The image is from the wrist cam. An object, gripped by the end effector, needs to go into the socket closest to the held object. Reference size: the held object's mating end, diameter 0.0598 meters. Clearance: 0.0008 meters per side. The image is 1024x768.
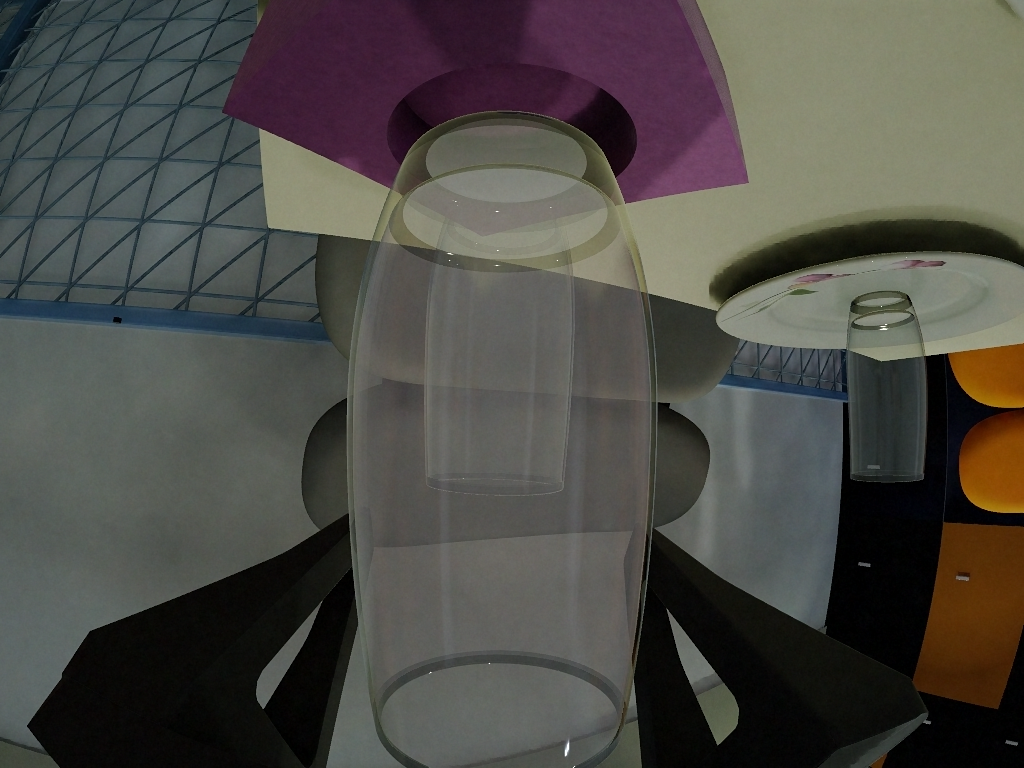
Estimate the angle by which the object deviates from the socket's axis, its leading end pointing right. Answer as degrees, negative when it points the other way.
-1
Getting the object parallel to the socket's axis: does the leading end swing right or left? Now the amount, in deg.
right, 1°
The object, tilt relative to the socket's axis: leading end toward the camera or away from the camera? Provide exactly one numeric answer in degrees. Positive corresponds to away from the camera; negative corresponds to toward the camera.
0
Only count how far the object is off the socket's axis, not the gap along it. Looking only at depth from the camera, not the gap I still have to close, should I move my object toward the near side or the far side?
Toward the near side.
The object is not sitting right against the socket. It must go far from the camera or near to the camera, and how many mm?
Near to the camera, by 3.9 mm.
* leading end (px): (506, 166)
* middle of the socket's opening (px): (511, 147)
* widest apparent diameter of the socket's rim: 250 px
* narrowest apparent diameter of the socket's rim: 139 px
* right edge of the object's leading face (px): (602, 171)
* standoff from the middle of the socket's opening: 3.3 mm
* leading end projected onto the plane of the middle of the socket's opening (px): (506, 155)
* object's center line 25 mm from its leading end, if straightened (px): (502, 256)
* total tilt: 1°
